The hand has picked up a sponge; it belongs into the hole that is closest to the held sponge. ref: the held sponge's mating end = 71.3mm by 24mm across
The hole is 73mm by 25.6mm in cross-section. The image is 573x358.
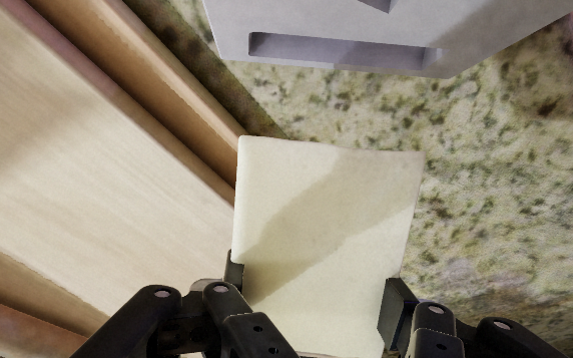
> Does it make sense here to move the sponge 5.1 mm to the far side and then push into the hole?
Yes. It's already straight, so go ahead.
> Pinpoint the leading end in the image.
[327, 145]
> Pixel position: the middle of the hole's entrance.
[341, 52]
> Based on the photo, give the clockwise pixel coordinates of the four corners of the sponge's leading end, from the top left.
[239, 134], [428, 150], [403, 154], [241, 140]
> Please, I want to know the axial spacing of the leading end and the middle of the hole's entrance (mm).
34.4
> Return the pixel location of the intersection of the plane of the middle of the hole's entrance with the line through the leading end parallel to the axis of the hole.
[341, 47]
